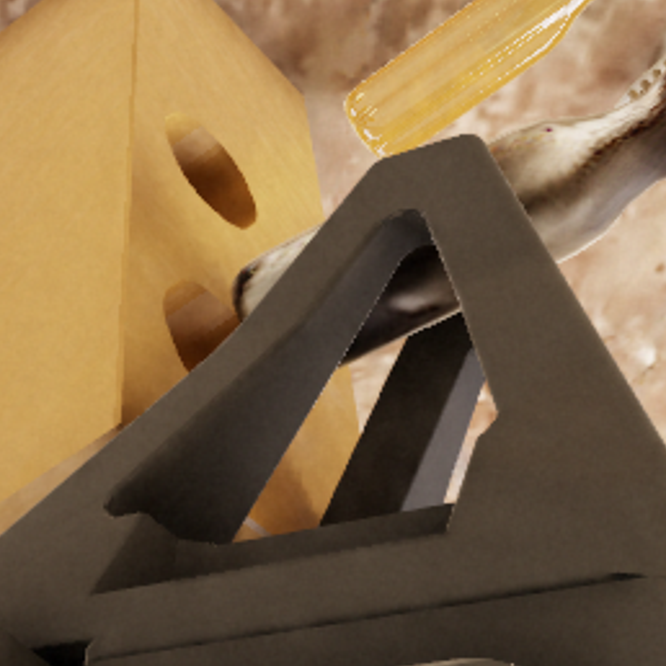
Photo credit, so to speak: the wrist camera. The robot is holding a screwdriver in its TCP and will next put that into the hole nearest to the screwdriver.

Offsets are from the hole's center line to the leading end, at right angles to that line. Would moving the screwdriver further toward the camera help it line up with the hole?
Yes
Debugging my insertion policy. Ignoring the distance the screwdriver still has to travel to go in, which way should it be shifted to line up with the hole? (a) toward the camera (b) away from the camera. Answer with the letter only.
a
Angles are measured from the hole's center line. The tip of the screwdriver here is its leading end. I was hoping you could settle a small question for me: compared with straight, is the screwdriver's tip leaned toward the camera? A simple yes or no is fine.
Yes
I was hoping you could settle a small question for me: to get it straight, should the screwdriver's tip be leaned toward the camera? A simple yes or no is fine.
No
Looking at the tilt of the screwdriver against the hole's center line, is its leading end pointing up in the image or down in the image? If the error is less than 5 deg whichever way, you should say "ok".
up
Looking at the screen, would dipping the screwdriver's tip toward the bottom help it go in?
Yes
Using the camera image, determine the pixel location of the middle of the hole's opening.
[220, 351]
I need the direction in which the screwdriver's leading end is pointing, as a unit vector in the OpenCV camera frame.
[-0.88, 0.45, 0.16]
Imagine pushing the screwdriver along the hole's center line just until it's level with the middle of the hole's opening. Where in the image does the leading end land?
[238, 342]
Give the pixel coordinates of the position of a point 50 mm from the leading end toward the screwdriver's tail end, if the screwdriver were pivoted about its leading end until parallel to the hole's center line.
[579, 119]
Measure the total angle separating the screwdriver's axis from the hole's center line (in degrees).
7.8 deg
